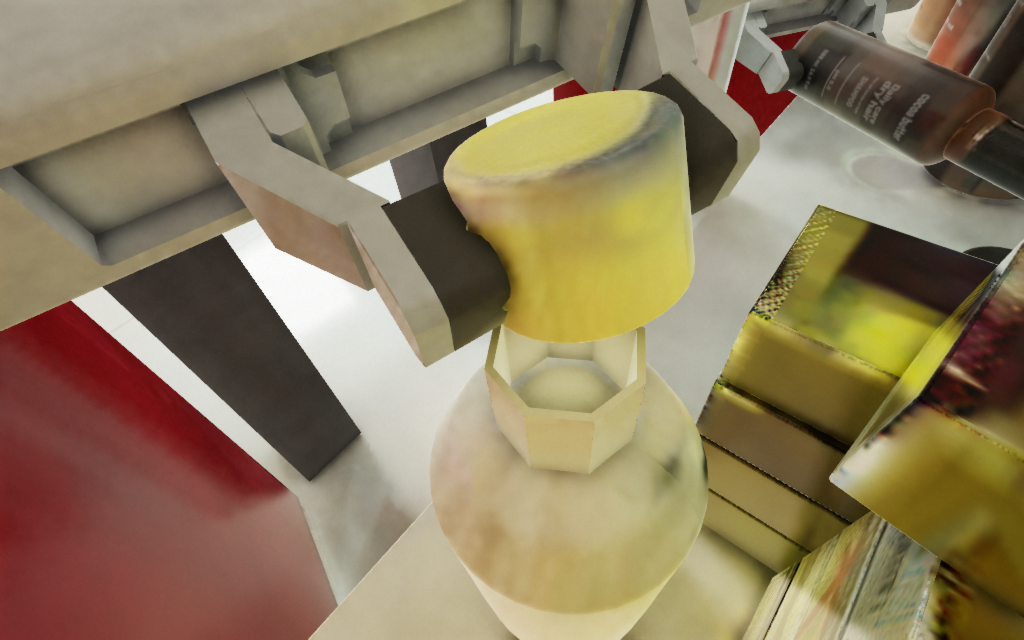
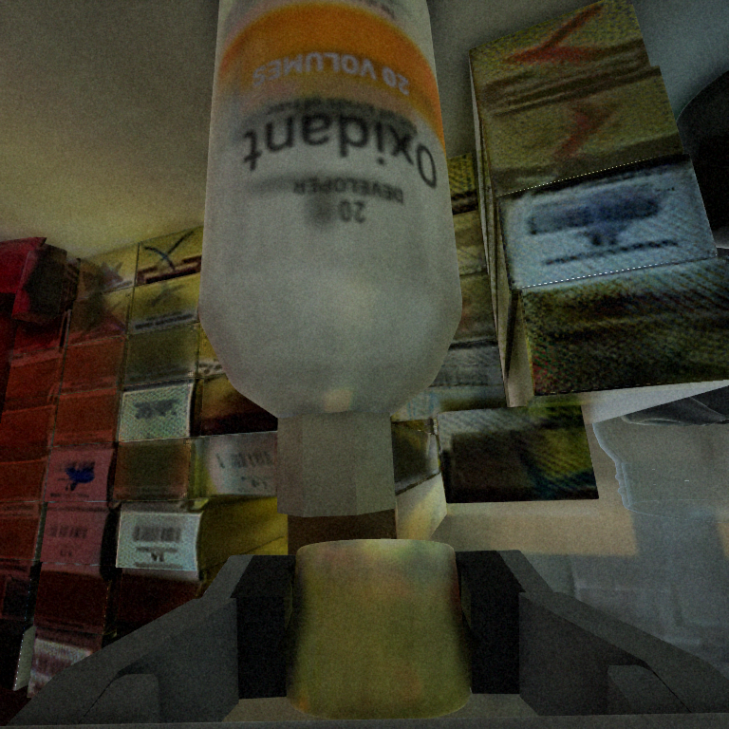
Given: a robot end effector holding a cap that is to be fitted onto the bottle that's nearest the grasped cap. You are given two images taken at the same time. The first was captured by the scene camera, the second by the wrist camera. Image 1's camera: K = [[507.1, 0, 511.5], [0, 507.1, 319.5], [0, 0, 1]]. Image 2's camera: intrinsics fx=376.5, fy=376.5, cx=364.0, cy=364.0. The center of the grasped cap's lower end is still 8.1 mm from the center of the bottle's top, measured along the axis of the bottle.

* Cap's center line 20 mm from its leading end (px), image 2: x=377, y=664
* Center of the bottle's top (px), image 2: x=339, y=507
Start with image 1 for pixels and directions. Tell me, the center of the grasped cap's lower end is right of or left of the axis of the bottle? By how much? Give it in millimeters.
Right, 3 mm
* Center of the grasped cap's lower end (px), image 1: x=587, y=279
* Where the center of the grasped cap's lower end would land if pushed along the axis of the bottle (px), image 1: x=585, y=309
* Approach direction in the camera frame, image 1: [0.08, 0.62, 0.78]
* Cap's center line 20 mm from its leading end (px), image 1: x=563, y=165
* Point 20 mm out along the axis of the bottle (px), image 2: x=342, y=602
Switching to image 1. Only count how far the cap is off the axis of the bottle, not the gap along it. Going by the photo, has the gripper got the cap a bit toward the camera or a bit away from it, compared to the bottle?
A bit away from the camera, 8 mm.
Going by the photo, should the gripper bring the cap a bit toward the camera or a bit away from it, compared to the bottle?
A bit toward the camera, 8 mm.
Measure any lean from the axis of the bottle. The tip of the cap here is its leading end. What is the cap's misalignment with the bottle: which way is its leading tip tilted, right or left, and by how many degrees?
Right, 12.4 degrees
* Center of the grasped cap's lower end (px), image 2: x=374, y=547
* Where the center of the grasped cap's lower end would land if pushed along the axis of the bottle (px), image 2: x=373, y=508
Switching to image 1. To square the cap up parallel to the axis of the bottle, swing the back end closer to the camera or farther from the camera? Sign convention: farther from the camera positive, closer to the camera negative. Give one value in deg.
-13.0
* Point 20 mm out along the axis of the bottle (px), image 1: x=566, y=265
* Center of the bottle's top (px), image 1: x=565, y=348
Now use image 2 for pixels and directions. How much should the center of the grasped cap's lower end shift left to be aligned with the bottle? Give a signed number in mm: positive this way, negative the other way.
8
